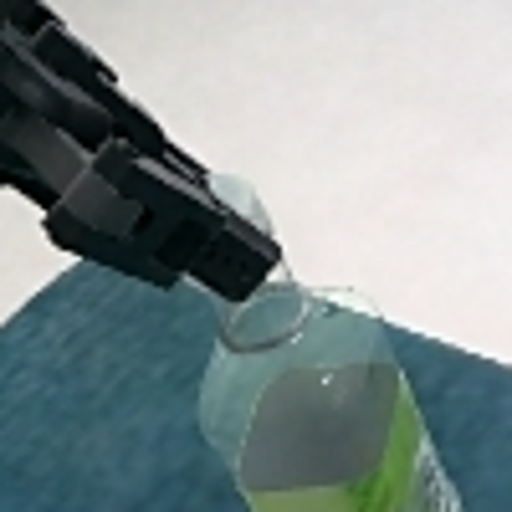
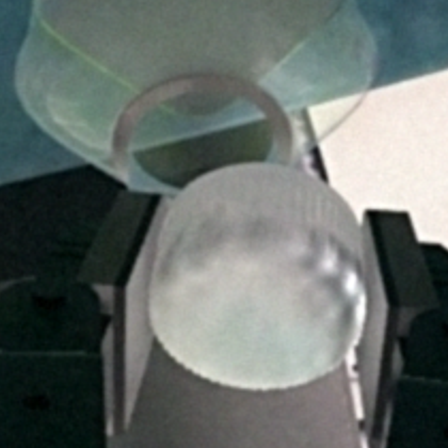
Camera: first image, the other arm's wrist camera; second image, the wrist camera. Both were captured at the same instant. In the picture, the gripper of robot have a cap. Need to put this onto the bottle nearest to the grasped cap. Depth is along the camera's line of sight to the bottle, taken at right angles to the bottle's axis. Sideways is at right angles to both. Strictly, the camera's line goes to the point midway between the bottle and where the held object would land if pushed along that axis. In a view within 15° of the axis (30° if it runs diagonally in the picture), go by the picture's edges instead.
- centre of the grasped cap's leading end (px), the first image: [226, 248]
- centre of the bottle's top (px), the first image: [264, 314]
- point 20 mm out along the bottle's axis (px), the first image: [241, 266]
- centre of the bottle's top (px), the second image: [202, 149]
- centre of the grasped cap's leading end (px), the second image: [261, 244]
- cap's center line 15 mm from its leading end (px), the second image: [256, 308]
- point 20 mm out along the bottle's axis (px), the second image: [209, 231]
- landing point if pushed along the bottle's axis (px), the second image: [248, 148]
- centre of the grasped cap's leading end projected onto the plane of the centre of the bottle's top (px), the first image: [253, 304]
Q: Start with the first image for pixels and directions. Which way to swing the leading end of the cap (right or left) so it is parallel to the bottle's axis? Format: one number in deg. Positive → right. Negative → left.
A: -5
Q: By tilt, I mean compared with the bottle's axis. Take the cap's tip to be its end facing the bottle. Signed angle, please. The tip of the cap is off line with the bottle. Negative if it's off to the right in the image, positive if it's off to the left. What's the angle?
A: -5°
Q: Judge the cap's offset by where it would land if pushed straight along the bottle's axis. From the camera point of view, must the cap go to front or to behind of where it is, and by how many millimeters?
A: To front, 8 mm
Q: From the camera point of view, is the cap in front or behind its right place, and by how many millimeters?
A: Behind, 8 mm
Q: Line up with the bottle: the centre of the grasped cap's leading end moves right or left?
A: right
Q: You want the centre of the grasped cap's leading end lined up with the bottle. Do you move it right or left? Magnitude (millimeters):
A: right, 2 mm
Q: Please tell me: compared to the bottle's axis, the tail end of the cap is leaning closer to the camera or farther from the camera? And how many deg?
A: closer, 10°
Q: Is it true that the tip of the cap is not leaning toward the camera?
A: Yes
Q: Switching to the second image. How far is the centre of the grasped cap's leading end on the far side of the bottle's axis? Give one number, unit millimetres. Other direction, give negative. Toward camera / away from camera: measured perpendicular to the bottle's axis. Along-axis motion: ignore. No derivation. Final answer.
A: 1
